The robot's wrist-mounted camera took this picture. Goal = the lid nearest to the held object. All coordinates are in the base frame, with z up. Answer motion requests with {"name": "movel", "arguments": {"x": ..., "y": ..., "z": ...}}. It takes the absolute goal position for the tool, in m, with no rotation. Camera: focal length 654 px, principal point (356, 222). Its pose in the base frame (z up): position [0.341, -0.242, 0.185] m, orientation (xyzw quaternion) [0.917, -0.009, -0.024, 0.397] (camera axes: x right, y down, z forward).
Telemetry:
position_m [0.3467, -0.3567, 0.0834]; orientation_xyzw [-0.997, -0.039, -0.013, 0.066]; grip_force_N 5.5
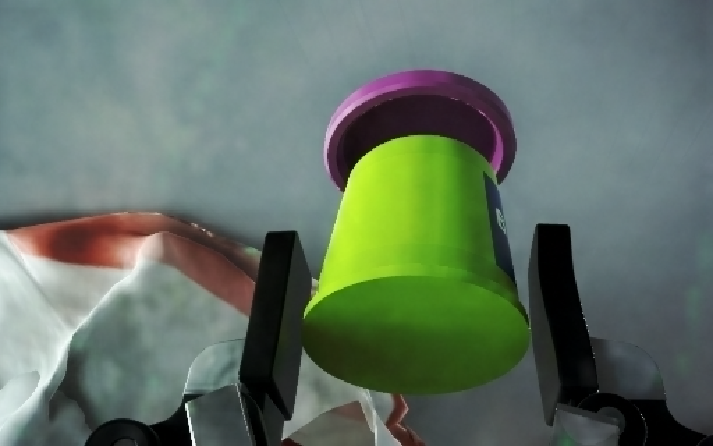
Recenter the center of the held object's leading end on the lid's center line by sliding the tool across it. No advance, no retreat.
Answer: {"name": "movel", "arguments": {"x": 0.3464, "y": -0.3564, "z": 0.0834}}
